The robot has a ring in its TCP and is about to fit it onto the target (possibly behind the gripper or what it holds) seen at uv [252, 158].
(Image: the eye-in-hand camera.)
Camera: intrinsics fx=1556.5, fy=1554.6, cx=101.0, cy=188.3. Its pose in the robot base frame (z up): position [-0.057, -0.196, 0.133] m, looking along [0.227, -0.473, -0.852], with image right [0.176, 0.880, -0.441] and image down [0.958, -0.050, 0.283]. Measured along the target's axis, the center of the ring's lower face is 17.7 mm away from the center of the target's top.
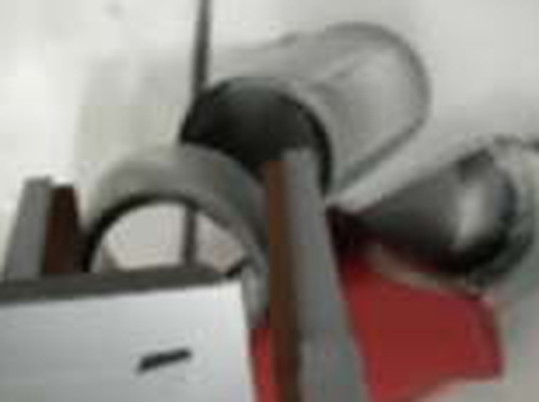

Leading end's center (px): (179, 225)
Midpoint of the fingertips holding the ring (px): (174, 217)
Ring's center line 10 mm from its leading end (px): (175, 253)
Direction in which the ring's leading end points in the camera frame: [0.09, -0.37, 0.93]
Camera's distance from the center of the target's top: 23.4 cm
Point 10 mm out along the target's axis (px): (227, 176)
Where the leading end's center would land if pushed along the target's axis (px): (225, 189)

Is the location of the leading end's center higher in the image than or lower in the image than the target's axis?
Lower

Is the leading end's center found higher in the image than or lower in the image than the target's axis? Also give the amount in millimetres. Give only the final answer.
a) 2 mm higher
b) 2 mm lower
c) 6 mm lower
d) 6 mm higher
c

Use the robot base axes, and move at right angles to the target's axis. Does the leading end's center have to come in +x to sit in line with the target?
No

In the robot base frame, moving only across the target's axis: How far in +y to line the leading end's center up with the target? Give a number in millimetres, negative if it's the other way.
+5

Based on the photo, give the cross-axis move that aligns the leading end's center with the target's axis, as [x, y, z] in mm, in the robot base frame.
[-4.7, 5.2, 0.0]

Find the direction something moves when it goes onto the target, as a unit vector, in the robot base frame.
[0.00, 0.00, -1.00]

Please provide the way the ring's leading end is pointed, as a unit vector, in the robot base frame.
[-0.13, -0.34, -0.93]

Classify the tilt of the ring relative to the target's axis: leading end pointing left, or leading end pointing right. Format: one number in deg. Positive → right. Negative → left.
-20.7

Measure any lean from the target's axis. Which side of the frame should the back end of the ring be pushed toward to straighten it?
Left
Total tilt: 21.0°
